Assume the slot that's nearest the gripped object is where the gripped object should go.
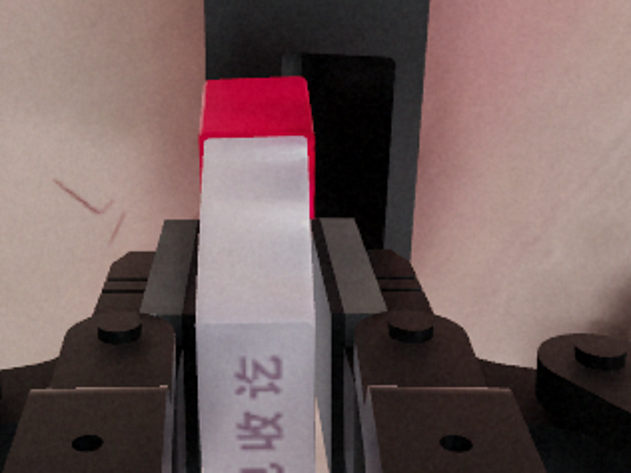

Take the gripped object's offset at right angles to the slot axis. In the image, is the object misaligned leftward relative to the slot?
Yes
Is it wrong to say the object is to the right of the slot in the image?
Yes
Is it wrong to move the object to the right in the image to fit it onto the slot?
No
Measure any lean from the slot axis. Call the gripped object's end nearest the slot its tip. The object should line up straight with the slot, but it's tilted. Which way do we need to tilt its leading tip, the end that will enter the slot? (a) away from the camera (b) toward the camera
b
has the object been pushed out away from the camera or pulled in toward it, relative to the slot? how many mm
pushed out away from the camera, 3 mm
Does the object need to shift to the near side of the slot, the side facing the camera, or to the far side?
near
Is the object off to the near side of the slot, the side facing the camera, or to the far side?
far
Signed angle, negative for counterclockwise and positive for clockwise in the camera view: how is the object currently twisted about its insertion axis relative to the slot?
-1.6°
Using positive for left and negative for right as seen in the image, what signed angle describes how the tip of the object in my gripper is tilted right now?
9.4°
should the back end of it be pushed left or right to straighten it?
left
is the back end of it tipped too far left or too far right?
right
